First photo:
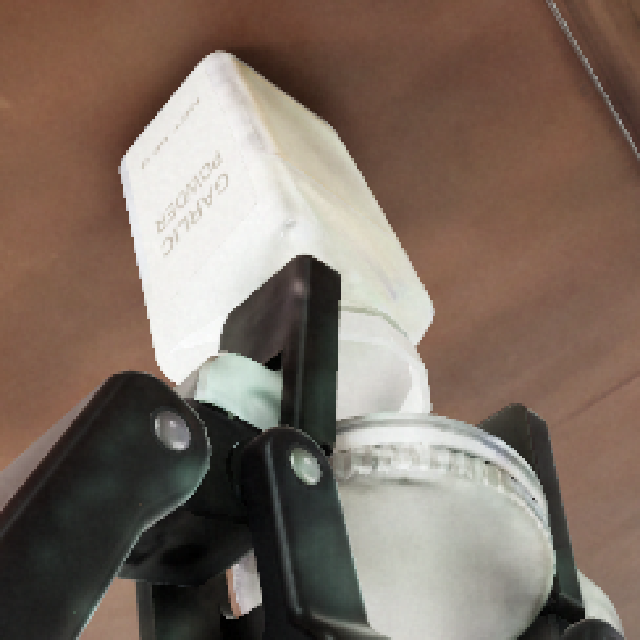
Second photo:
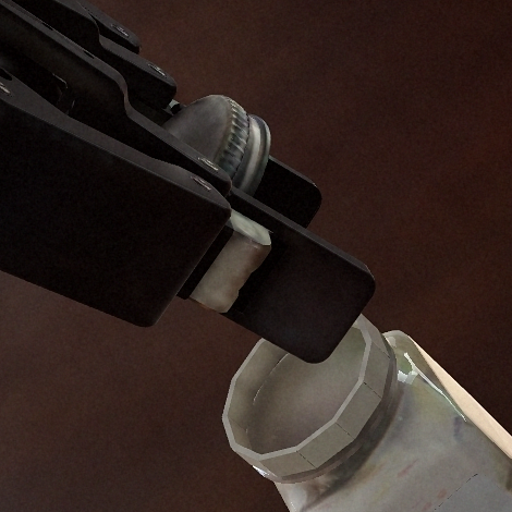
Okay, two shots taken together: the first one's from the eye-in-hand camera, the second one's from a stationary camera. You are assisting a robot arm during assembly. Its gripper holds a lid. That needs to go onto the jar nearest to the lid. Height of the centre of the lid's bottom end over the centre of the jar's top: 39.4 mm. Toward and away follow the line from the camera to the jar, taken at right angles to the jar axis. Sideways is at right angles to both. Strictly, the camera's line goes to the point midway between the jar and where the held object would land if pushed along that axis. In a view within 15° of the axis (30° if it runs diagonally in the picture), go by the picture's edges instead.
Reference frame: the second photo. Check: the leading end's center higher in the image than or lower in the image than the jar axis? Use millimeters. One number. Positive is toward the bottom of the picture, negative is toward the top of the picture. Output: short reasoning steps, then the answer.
Leading end at (196, 208), jar at (295, 380)
Gap along the axis ≈ 39.4 mm
Pushed straight on, it lands at (313, 316)
Its miss has a component of 58.8 px toward the top of the picture
Scale that way ≈ 4.8 px/mm
Offset = 58.8 / 4.8 = 12.2 mm
So: -12.2

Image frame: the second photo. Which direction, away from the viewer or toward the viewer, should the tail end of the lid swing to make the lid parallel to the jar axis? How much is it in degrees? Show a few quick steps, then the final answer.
If it were straight, the lid would be seen about 58° from end-on
It's seen about 69° from end-on
Its tail end leans 69 - 58 = 11° away from the viewer, so its leading end points toward the viewer
So: toward, 11 deg

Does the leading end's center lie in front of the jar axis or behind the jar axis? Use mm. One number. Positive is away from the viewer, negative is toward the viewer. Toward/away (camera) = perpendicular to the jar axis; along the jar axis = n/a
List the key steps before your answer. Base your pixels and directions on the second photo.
The second photo: leading end at (196, 208), jar at (295, 380)
The first photo: leading end at (386, 530), jar at (328, 418)
Let g be the gap along the axis, d the offset away from the second photo's camera, and s the offset downward in the second photo
s ≈ -12.3 mm
In the second photo it looks 37.6 mm out along the axis: 0.8 g + 0.6 d + 0.01 s = 37.6
In the first photo it looks 17.2 mm out along the axis: 0.72 g - 0.52 d + 0.47 s = 17.2
Solving: g = 39.4 mm, d = 10.3 mm
So: +10.3
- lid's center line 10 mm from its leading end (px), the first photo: (394, 587)
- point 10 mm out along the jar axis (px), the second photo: (266, 353)
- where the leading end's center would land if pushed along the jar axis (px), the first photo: (318, 351)
